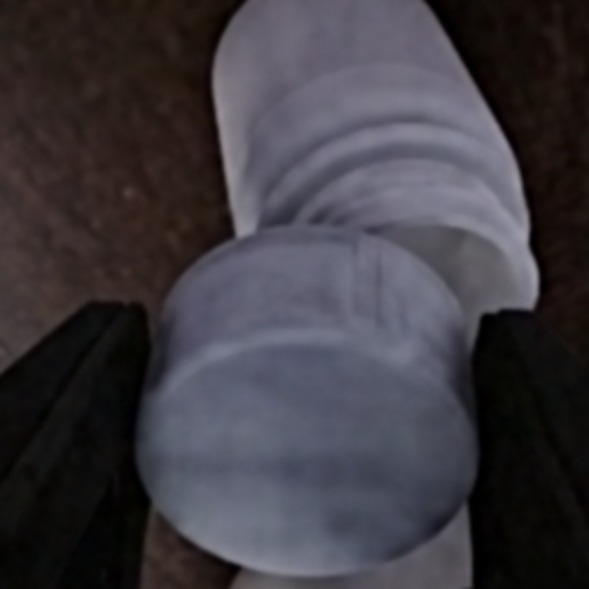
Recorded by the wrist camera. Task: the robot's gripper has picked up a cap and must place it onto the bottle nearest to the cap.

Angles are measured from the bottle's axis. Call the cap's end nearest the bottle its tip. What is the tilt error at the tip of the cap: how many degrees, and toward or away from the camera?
6° away from the camera
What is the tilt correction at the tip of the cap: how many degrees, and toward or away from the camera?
6° toward the camera
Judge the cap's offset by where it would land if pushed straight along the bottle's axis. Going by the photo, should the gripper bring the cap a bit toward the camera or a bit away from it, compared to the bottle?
A bit away from the camera, 3.4 mm.
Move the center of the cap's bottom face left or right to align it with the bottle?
right
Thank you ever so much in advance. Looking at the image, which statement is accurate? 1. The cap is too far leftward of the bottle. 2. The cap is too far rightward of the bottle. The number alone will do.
1
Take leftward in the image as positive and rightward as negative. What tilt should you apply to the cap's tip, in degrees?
9°
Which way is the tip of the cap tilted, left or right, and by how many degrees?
Right, 9 degrees
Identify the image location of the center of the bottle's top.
(416, 317)
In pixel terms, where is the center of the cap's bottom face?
(311, 356)
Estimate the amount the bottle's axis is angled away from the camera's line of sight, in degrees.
42
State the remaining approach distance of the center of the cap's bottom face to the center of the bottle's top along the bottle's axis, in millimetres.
5.0 mm
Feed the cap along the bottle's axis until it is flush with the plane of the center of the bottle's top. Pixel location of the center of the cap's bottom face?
(304, 322)
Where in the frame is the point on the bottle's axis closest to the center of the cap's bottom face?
(427, 351)
